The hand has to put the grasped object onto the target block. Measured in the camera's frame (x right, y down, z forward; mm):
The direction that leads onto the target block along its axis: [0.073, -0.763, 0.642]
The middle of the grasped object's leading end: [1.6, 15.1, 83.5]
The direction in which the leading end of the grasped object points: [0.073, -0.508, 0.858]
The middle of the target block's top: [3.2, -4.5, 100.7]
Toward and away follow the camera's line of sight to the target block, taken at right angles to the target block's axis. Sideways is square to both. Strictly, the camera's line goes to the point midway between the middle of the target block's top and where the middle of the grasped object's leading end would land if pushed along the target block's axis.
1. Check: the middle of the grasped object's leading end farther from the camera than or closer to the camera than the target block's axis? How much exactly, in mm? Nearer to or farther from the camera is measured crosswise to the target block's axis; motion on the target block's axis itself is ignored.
0.6 mm closer

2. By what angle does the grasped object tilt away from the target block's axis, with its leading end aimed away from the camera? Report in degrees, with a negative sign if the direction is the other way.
19

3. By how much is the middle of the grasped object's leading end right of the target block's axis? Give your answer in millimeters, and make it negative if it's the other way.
0.2
